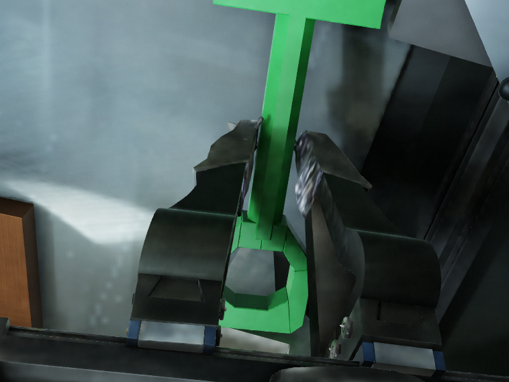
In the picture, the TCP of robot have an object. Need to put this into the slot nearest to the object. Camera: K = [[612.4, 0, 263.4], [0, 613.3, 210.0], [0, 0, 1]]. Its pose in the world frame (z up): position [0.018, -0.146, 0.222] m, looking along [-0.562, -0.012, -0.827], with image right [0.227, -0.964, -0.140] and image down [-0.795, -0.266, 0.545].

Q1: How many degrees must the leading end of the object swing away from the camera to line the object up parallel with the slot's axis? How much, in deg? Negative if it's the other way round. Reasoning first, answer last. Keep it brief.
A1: If it were straight, the object would be seen about 45° from end-on
It's seen about 59° from end-on
Its tail end leans 59 - 45 = 14° further from the camera, so its leading end points nearer to the camera
Answer: 14
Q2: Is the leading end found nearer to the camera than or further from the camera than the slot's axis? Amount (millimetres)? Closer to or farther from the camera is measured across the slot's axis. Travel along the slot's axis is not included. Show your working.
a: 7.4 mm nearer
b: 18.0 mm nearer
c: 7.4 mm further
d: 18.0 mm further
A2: Leading end at (247, 322), slot at (234, 341)
Gap along the axis ≈ 4.5 mm
Pushed straight in, it lands at (245, 330)
Its miss has a component of 14.4 px further from the camera
Scale that way ≈ 1.94 px/mm
Offset = 14.4 / 1.94 = 7.4 mm
Answer: c
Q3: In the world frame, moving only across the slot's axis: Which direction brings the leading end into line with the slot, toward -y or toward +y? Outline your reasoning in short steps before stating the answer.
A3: Move to the right ≈ -2.6 mm, along [0.00, -1.00, 0.04]
Move further from the camera ≈ -7.4 mm, along [0.00, -0.04, -1.00]
y: -2.6 × -1.0 + -7.4 × -0.04 = 2.9 mm
Answer: +y
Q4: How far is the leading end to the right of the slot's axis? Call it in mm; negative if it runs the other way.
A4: 2.6
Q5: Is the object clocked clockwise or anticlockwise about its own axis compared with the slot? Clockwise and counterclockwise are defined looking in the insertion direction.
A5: Anticlockwise
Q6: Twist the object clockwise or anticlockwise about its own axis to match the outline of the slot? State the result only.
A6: Clockwise
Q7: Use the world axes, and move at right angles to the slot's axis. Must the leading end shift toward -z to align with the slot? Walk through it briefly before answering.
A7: Move to the right ≈ -2.6 mm, along [0.00, -1.00, 0.04]
Move further from the camera ≈ -7.4 mm, along [0.00, -0.04, -1.00]
z: -2.6 × 0.04 + -7.4 × -1.0 = 7.3 mm
Answer: No
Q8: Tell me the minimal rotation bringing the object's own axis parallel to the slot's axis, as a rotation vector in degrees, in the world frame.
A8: [0, -13, -6]
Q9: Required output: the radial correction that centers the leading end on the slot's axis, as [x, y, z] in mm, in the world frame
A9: [0.0, 2.9, 7.3]
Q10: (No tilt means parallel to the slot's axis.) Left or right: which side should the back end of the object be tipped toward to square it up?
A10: Right
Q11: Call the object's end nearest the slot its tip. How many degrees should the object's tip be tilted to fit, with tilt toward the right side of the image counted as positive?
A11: -7°
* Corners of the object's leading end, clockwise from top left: (202, 310), (291, 318), (294, 334), (201, 325)
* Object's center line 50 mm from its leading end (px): (267, 199)
